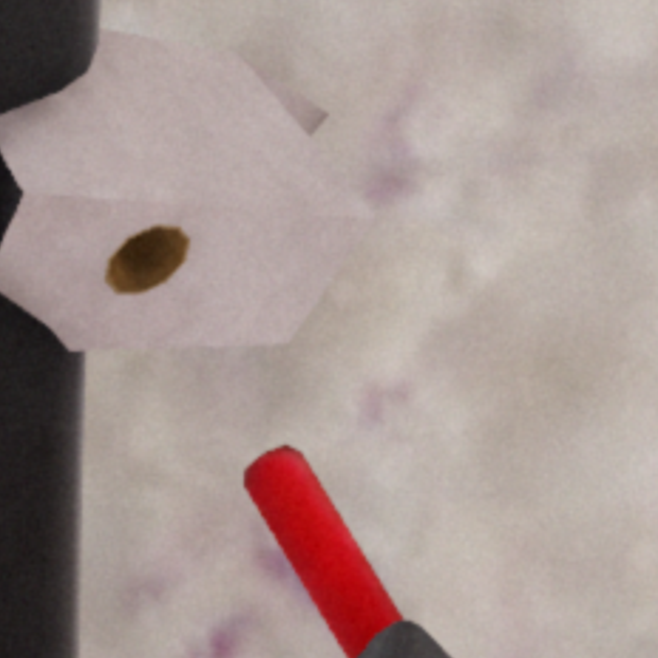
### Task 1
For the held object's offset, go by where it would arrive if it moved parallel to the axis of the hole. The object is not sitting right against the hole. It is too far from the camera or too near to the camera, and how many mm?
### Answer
Too far from the camera, by 2.9 mm.
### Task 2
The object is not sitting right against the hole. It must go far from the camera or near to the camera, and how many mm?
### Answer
Near to the camera, by 2.9 mm.
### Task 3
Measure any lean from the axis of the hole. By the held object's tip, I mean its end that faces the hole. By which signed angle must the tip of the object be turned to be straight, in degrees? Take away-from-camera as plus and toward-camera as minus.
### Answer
+19°
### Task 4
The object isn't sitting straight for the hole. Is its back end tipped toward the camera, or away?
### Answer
Away
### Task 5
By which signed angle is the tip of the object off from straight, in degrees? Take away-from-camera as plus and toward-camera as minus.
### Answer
-19°
